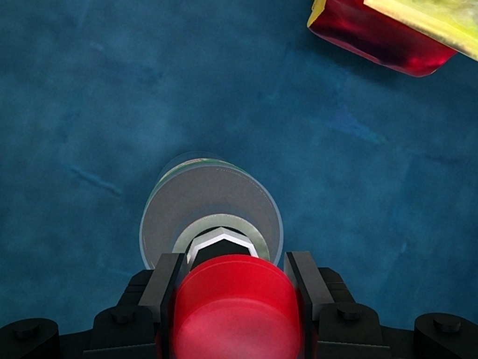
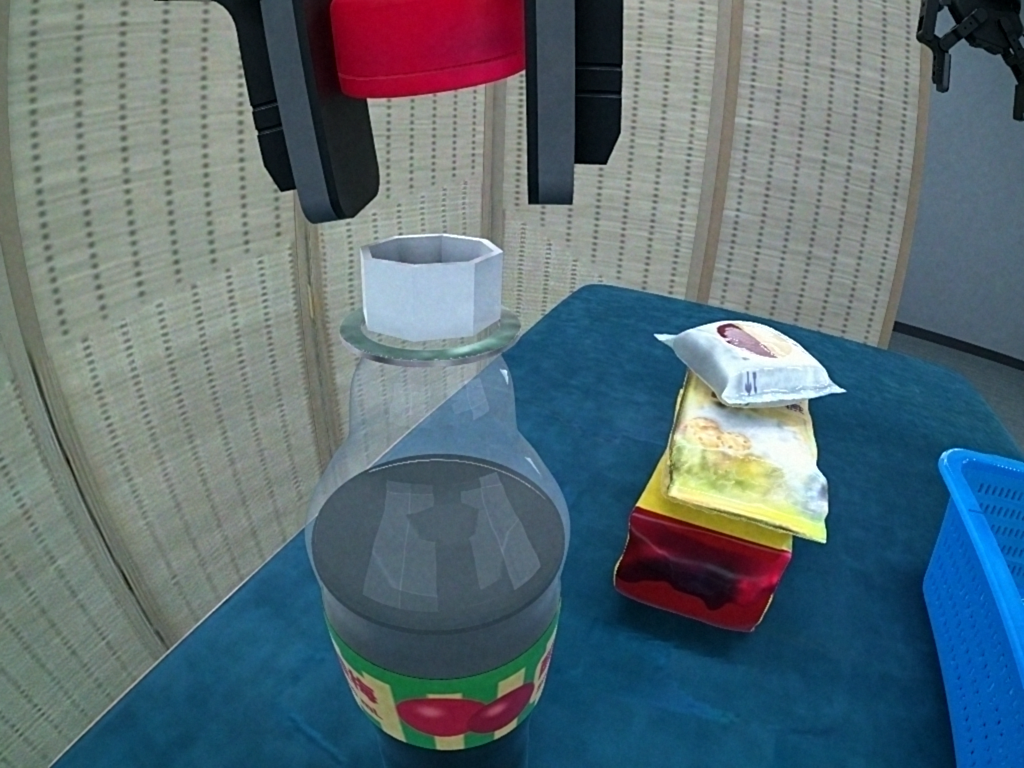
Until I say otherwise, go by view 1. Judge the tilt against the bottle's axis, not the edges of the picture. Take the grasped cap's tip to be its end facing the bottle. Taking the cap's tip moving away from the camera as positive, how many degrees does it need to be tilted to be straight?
18°
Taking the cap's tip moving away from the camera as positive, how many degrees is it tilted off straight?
-18°
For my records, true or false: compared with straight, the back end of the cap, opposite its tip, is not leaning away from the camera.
False
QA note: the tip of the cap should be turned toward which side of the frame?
Left
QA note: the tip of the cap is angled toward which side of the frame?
Right
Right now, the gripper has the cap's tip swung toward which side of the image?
Right
